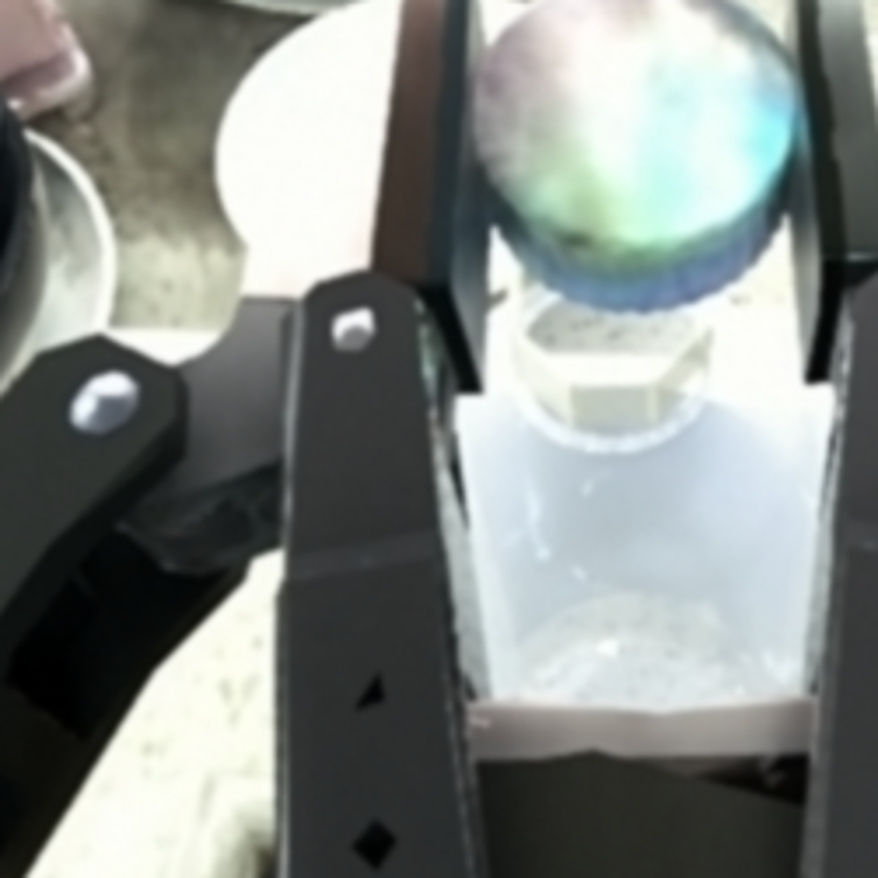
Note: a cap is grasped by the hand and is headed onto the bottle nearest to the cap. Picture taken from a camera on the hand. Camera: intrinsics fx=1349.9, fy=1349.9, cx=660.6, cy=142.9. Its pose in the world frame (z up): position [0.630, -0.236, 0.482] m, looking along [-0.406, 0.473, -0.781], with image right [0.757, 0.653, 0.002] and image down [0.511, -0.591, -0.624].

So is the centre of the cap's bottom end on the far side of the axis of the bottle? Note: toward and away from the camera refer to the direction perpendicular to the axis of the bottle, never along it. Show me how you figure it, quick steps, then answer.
Leading end at [638, 172], bottle at [609, 293]
Gap along the axis ≈ 34.2 mm
Pushed straight on, it lands at [641, 333]
Its miss has a component of 41.2 px to the near side
Scale that way ≈ 6.6 px/mm
Offset = 41.2 / 6.6 = 6.2 mm
=> no
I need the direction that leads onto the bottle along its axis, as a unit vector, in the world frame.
[0.00, 0.00, -1.00]
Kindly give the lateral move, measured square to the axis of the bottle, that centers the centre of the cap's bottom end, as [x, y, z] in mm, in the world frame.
[-7.2, 1.8, 0.0]
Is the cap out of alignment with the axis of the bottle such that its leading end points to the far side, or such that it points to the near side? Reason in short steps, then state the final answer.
Leading end at [638, 172]
10 mm back along its center line: [637, 125]
If it were straight, that would be at [637, 113]
The difference has a component of 11.3 px to the near side
At about 7.48 px/mm, that's 11.3 / 7.48 = 1.5 mm
Its rear end leans asin(1.5 / 10) = 9° that way, so its leading end points to the far side
=> far side
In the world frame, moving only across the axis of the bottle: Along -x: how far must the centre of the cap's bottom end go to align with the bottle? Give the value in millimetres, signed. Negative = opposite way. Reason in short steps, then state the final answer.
Move right ≈ -4.0 mm, along [0.73, 0.69, 0.00]
Move to the far side ≈ 6.2 mm, along [-0.69, 0.73, 0.00]
x: -4.0 × 0.73 + 6.2 × -0.69 = -7.2 mm
=> 7.2
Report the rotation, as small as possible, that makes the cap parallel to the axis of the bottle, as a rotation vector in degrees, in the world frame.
[-6, -6, 0]
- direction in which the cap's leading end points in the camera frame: [-0.01, 0.50, 0.87]
